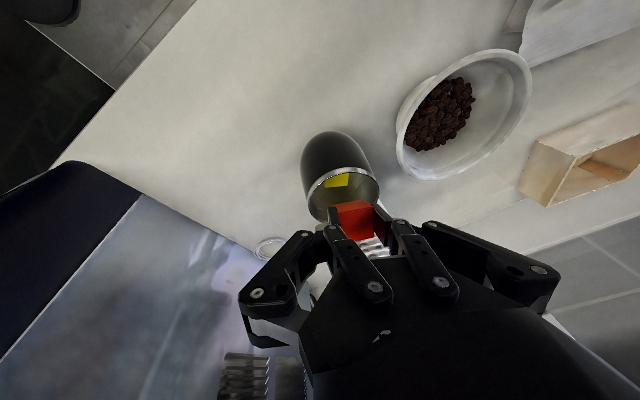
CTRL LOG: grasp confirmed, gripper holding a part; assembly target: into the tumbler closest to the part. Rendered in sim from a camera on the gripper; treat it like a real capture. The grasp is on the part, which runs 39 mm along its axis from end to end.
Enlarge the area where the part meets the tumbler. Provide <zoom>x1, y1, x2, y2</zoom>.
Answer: <zoom>280, 150, 410, 280</zoom>
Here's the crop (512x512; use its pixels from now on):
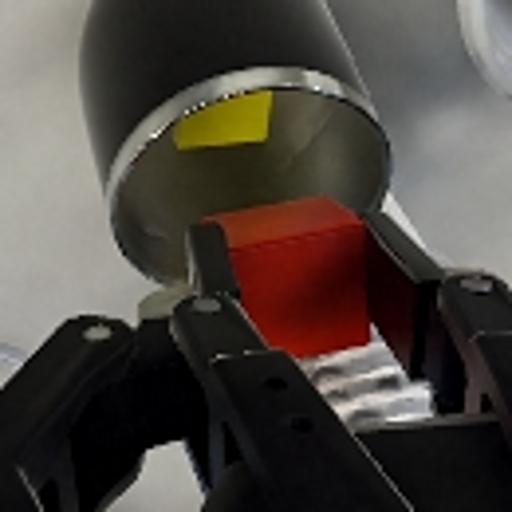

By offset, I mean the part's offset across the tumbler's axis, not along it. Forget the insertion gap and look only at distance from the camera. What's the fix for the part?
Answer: Move it toward the camera.

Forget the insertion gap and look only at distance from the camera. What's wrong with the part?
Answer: Too far from the camera.

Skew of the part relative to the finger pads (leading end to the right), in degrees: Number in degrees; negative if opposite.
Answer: 0.1

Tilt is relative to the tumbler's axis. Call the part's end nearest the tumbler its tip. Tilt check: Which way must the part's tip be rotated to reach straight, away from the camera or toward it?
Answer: The tip must be rotated 28.3° toward the camera.

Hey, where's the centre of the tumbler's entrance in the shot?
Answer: [252, 203]

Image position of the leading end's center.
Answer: [265, 255]

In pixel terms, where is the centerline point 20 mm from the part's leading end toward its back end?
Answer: [280, 282]

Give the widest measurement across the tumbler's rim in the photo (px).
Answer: 279 px

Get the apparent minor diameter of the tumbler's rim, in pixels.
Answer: 194 px

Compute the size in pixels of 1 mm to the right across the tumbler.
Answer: 3.7

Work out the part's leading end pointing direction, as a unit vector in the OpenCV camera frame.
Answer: [-0.04, -0.25, 0.97]

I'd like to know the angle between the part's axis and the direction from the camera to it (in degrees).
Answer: 21.9°

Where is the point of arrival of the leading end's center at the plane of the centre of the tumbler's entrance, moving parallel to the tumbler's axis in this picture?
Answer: [255, 225]

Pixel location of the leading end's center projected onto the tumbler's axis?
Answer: [263, 233]

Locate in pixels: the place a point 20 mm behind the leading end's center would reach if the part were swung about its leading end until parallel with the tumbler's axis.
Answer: [285, 313]
